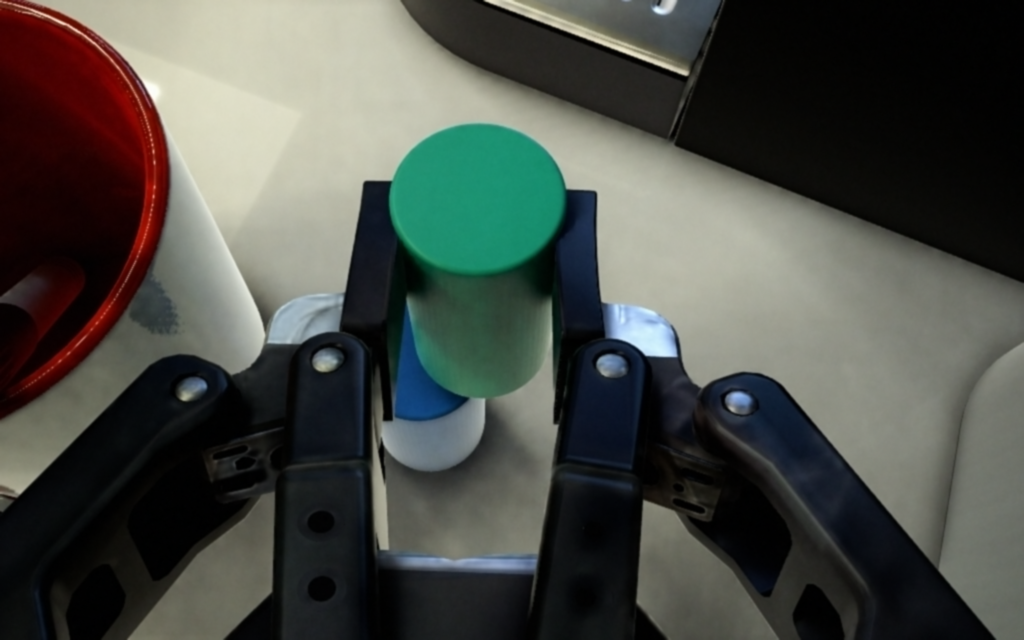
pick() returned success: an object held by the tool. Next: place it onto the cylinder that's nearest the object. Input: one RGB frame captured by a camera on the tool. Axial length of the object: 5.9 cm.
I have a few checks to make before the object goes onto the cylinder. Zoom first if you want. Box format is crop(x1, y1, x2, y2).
crop(330, 60, 790, 520)
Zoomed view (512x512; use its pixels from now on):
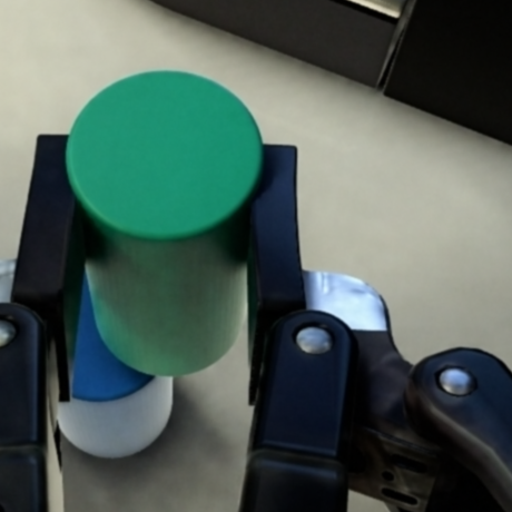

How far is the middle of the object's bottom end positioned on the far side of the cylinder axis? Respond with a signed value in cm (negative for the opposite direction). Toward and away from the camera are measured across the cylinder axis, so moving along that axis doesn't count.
0.08

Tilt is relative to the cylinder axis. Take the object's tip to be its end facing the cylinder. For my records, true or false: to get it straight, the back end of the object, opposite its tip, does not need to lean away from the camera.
True

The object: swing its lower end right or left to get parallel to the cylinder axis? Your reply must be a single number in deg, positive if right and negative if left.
0

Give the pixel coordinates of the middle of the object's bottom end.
(170, 307)

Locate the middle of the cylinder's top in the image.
(99, 328)

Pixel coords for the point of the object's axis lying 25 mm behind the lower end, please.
(168, 251)

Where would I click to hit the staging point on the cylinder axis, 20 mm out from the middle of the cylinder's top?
(92, 296)

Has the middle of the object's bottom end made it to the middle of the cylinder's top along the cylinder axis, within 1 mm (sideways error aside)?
No

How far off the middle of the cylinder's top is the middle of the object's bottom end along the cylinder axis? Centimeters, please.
0.59 cm

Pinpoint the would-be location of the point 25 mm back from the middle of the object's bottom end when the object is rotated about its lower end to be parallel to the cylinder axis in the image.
(169, 262)

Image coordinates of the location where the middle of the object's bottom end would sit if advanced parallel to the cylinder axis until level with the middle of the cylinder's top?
(170, 316)
